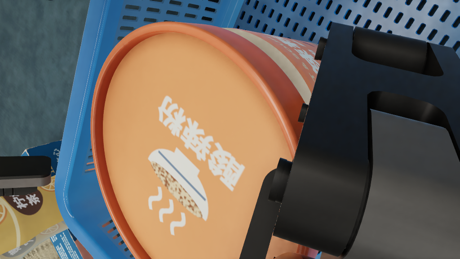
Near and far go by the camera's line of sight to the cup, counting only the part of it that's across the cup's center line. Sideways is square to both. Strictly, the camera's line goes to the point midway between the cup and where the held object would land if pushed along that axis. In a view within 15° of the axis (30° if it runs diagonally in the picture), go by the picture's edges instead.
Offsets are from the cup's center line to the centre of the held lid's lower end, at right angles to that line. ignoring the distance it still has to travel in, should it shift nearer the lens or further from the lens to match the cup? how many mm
further from the lens, 11 mm
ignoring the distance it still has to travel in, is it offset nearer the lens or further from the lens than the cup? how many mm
nearer the lens, 11 mm
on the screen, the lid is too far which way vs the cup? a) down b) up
a
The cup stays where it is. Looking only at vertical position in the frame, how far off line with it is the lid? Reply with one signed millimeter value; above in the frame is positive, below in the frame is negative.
-9 mm
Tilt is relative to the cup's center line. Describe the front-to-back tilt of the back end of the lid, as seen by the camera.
Leaning away from the camera
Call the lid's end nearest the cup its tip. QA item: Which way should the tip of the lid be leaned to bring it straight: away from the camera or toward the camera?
The tip should be leaned 5.0° away from the camera.
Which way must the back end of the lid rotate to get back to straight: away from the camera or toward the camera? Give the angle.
Toward the camera, 5.0°
